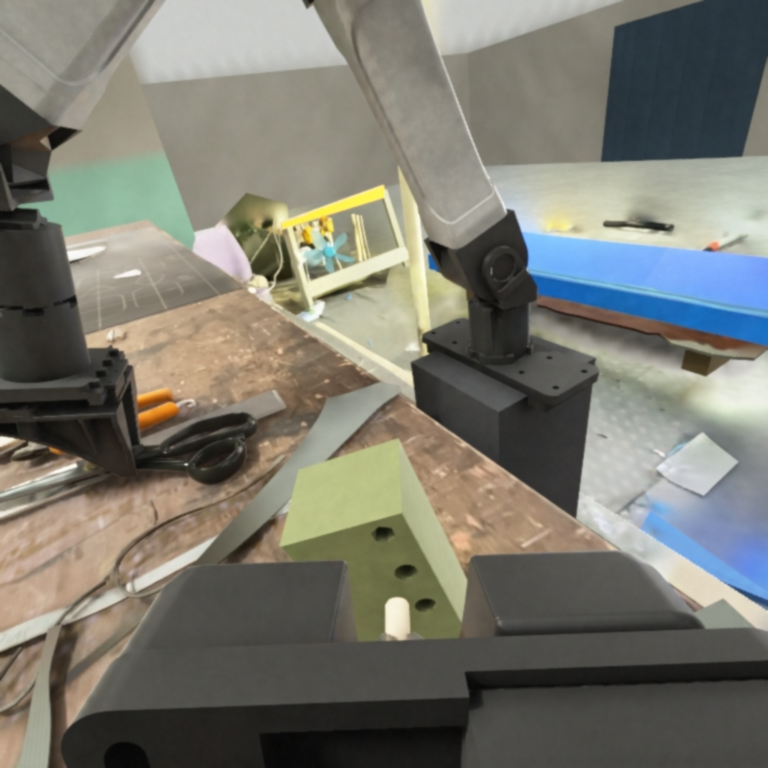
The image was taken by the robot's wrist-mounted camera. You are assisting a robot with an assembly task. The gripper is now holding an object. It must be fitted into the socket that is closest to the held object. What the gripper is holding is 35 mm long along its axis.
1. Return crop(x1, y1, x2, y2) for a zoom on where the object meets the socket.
crop(310, 510, 450, 650)
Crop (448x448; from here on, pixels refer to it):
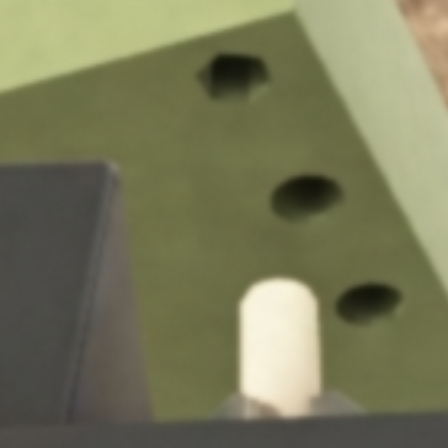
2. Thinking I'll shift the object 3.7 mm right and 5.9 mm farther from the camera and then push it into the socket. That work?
No. Swing the object's back end 13 degrees closer to the camera, pivoting on its leading end. Then make that move, and push it straight in.
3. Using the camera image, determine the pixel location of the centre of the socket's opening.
(307, 199)
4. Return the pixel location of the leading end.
(278, 288)
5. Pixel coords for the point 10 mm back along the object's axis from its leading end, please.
(280, 389)
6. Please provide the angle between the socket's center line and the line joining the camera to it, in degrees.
55
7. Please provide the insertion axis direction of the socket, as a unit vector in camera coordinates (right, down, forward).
[0.00, -0.51, 0.86]
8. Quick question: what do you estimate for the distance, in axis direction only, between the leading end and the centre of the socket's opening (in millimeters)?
15.1
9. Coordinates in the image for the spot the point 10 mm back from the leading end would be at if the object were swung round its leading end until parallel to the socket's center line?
(281, 380)
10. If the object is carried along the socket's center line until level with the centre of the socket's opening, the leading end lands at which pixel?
(275, 169)
